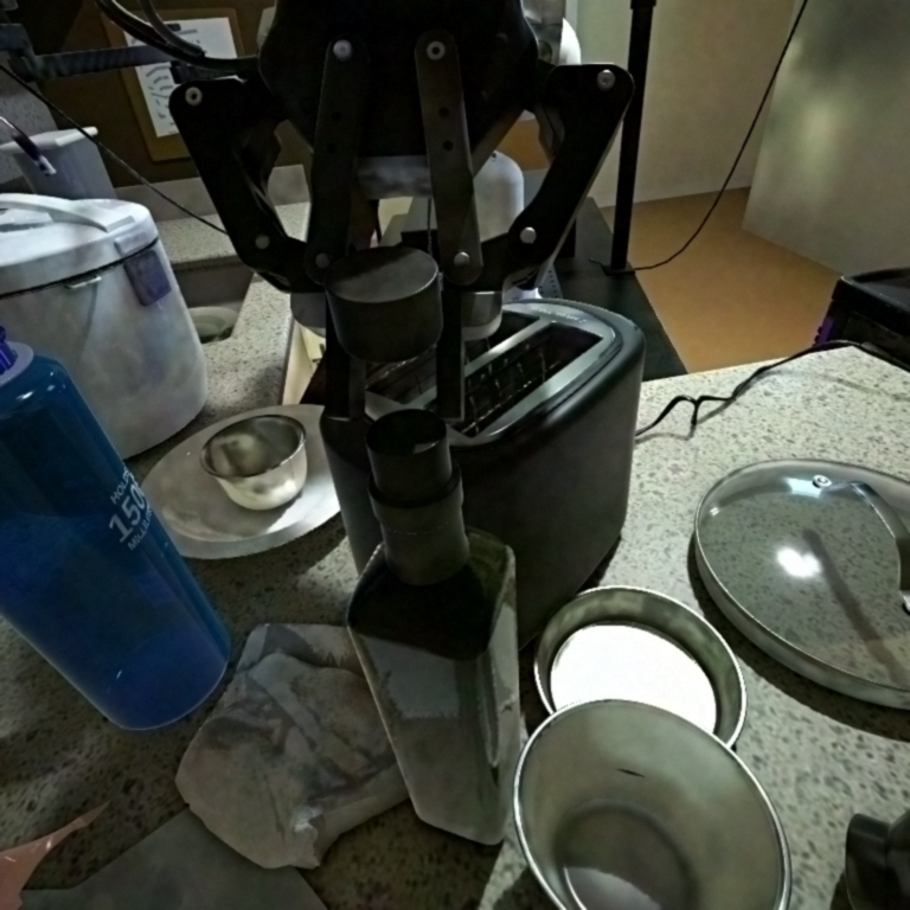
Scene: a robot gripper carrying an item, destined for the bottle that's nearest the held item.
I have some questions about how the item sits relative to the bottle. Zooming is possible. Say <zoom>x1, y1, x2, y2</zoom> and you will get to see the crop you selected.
<zoom>230, 280, 520, 570</zoom>
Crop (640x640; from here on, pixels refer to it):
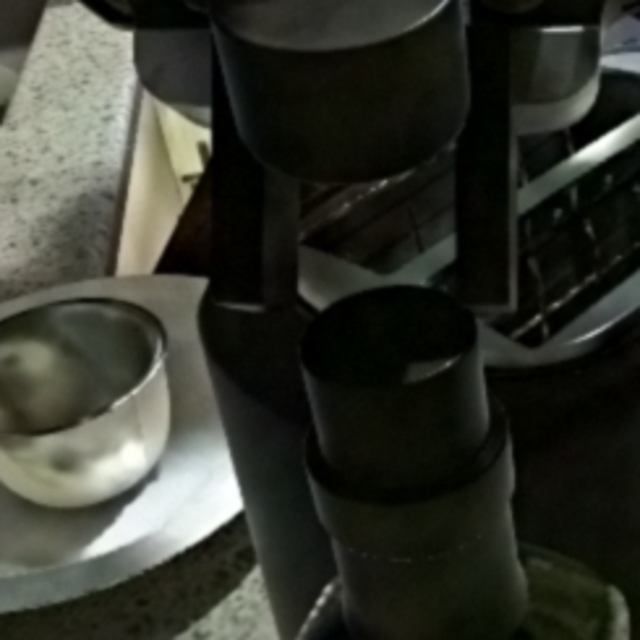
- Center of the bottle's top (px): (387, 332)
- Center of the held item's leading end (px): (355, 118)
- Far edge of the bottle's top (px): (378, 284)
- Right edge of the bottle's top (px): (476, 317)
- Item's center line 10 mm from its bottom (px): (344, 50)
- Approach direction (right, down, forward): [0.09, 0.78, 0.62]
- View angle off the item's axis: 56.3°
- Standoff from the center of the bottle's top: 26.1 mm
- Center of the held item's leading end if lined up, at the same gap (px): (356, 160)
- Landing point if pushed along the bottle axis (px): (385, 284)

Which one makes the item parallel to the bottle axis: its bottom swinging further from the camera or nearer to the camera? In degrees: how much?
Nearer, 9.1°

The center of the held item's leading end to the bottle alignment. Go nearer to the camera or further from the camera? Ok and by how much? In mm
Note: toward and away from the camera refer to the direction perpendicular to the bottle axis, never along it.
Nearer, 12.0 mm

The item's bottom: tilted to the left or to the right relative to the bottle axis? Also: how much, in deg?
Left, 0.4°
